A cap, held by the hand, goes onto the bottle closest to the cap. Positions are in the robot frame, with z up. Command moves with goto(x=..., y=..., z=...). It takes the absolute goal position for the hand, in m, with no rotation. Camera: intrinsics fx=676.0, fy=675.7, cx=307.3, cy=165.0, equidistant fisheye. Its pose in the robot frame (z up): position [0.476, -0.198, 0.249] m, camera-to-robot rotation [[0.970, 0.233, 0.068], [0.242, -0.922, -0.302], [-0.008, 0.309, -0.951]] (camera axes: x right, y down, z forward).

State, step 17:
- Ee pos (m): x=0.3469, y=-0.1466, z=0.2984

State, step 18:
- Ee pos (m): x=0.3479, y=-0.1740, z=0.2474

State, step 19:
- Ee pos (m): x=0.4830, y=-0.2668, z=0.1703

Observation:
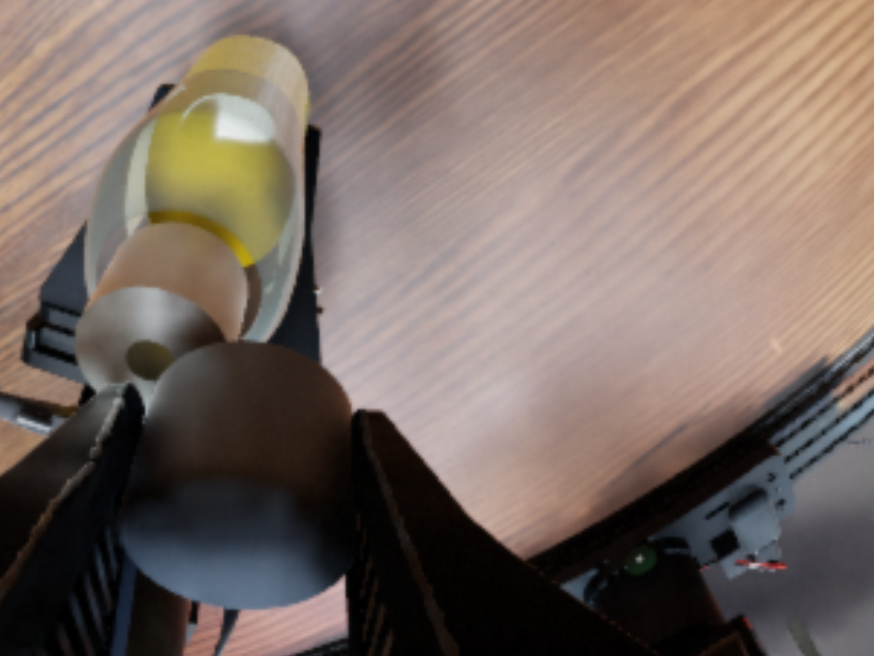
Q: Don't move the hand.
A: goto(x=0.4830, y=-0.2668, z=0.1703)
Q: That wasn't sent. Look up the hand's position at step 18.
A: x=0.3479, y=-0.1740, z=0.2474
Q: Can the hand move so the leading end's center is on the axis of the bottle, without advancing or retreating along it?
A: goto(x=0.4652, y=-0.2628, z=0.1703)
